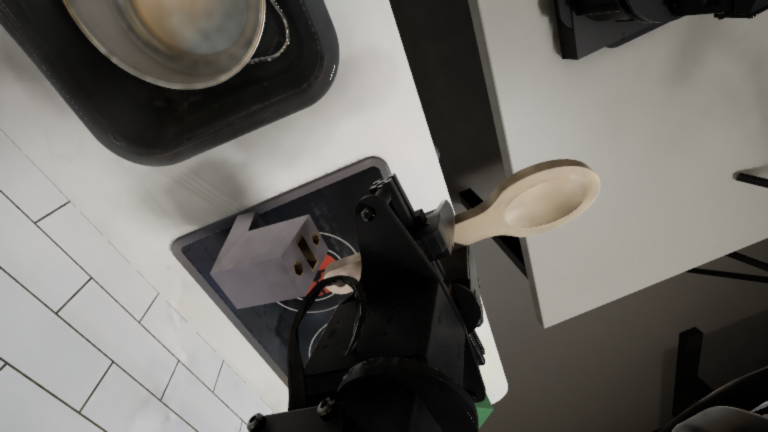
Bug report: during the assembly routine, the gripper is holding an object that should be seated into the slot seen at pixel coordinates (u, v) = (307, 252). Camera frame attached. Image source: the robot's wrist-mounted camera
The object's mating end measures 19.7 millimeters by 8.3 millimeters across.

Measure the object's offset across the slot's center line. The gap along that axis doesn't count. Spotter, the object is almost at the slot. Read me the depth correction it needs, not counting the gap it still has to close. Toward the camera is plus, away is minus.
-7 mm
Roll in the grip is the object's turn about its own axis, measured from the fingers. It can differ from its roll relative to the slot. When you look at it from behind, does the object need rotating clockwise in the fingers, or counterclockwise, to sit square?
clockwise
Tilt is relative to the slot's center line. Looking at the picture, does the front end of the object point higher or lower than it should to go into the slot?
lower
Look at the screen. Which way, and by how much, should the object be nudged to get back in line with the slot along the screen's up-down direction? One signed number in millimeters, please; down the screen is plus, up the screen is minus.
-20 mm
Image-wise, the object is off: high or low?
Low
